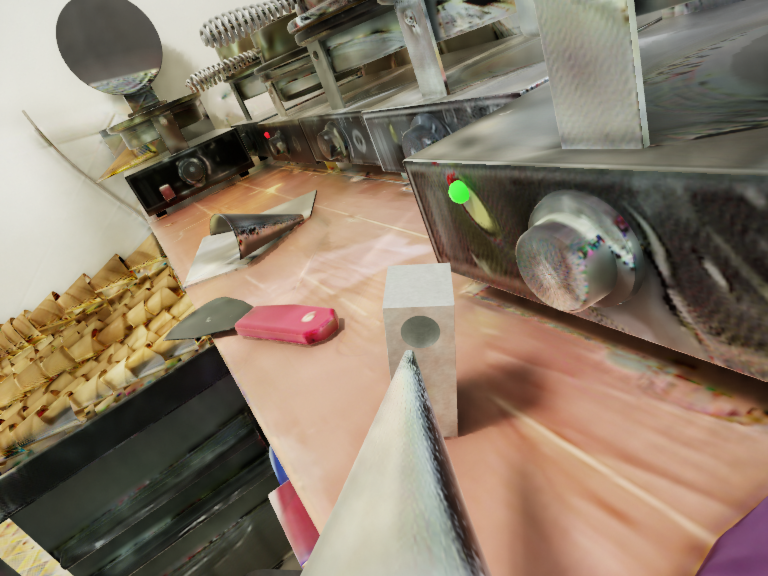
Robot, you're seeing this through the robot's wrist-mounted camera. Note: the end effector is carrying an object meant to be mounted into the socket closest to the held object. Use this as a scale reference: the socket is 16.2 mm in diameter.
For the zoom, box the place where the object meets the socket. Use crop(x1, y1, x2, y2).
crop(330, 270, 530, 470)
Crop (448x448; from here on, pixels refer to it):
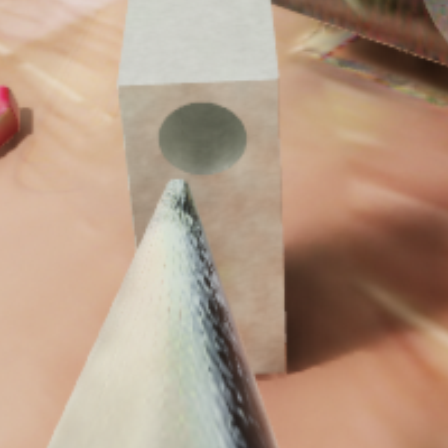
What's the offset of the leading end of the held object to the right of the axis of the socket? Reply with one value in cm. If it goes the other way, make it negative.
-0.4
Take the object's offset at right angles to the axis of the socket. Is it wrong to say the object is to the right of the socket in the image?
Yes
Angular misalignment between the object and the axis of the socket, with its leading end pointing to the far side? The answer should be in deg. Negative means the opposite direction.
1.1
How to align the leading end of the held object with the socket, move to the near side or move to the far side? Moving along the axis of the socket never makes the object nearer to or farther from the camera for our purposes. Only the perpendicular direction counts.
far side
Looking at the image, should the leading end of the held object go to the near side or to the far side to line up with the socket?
far side
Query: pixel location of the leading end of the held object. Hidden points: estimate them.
(178, 181)
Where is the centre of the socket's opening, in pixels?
(202, 139)
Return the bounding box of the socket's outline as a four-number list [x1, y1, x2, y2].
[158, 102, 246, 174]
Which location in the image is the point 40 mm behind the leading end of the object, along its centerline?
(169, 357)
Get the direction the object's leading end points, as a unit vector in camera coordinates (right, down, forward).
[0.07, -0.48, 0.88]
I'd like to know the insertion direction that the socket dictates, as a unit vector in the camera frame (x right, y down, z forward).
[0.07, -0.49, 0.87]
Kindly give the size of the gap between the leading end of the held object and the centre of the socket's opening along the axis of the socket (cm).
1.9 cm
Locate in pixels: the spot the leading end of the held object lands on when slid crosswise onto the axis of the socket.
(201, 204)
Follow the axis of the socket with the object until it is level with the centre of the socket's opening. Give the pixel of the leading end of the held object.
(180, 118)
